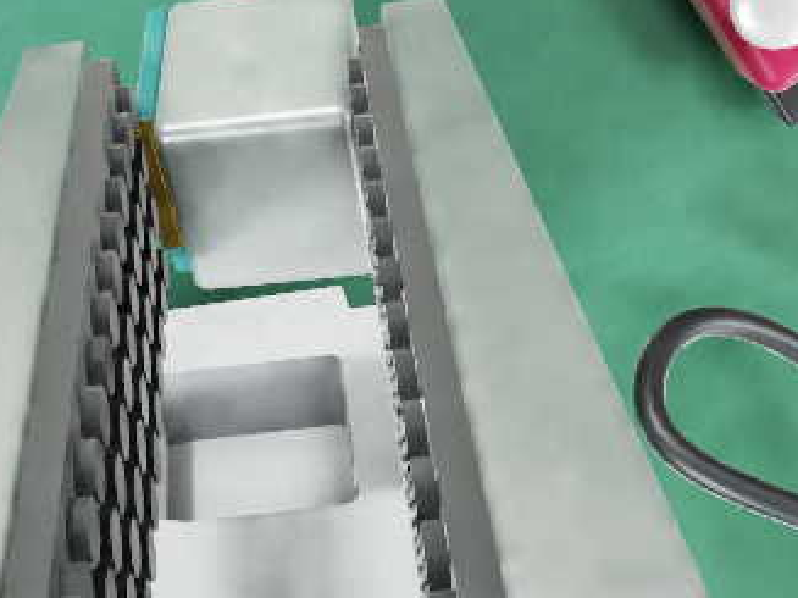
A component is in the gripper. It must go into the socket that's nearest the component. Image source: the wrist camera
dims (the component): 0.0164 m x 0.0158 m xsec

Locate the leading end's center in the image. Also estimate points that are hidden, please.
(279, 214)
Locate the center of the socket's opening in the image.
(250, 435)
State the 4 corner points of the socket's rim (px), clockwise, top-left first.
(152, 374), (340, 353), (359, 502), (150, 526)
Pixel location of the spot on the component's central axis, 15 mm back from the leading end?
(248, 75)
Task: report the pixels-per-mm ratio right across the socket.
10.6
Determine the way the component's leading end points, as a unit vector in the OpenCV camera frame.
[0.15, 0.78, 0.60]
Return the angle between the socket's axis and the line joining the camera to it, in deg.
41°
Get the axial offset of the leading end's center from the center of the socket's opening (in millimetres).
30.0 mm
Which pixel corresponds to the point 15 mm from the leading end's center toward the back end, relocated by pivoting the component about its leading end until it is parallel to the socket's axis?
(261, 65)
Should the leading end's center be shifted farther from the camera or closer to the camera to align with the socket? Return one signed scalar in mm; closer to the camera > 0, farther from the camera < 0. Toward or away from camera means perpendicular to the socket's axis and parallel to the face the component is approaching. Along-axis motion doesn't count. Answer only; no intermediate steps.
-4.0
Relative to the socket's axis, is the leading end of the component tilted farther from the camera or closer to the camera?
Farther
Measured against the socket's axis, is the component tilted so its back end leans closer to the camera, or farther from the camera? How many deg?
Closer, 4°
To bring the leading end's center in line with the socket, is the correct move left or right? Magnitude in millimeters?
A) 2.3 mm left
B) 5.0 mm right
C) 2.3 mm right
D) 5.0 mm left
D
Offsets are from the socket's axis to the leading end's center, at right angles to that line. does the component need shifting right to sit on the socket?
no
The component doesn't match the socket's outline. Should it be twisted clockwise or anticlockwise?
anticlockwise
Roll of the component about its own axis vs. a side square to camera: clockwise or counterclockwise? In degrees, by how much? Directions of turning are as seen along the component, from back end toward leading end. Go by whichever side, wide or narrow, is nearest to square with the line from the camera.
Clockwise, 10°
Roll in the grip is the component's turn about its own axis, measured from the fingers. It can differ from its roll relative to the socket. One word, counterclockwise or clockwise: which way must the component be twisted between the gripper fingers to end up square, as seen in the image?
counterclockwise
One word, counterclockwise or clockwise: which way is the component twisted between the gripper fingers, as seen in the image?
clockwise
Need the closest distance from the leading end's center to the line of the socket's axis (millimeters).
6.4 mm
